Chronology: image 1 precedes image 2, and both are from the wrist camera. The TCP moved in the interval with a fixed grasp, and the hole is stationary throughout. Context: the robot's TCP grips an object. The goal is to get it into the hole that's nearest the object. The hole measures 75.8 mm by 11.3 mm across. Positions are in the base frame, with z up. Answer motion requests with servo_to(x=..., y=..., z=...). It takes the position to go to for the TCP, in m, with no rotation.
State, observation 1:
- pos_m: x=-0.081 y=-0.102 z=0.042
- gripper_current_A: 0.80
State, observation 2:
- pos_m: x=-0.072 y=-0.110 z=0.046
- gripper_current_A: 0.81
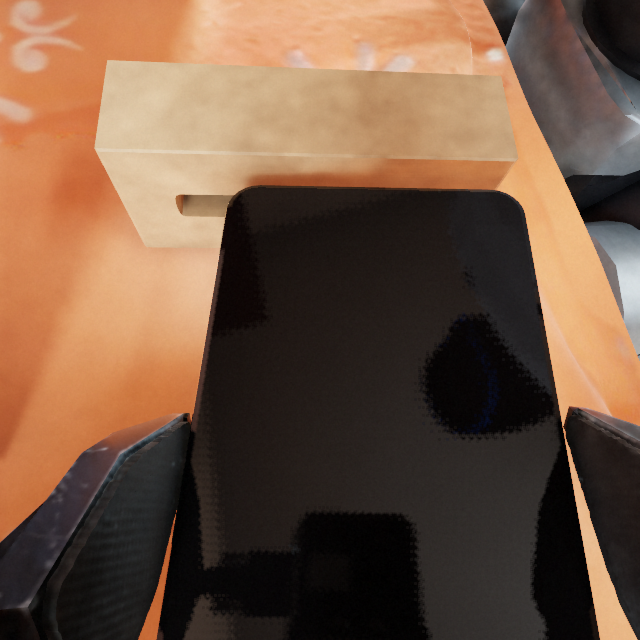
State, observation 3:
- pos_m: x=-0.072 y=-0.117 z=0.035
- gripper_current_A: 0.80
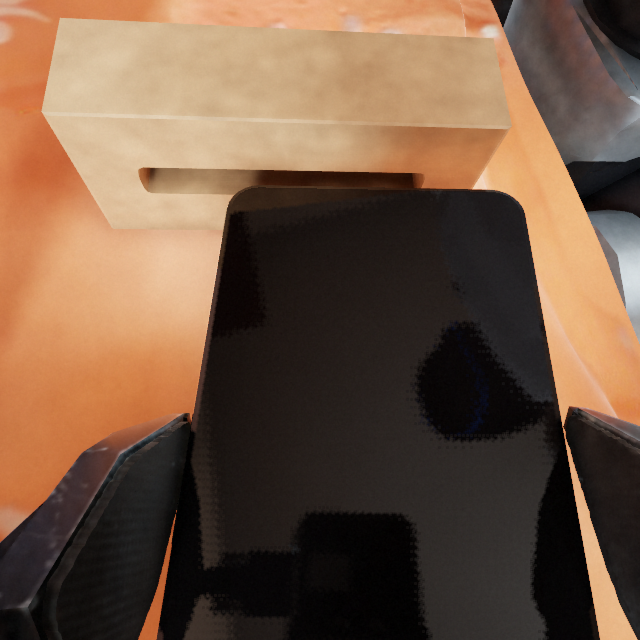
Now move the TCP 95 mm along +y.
servo_to(x=-0.072, y=-0.022, z=0.035)

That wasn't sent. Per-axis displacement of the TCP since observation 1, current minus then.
x=0.009 y=-0.015 z=-0.007

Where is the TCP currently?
x=-0.072 y=-0.117 z=0.035
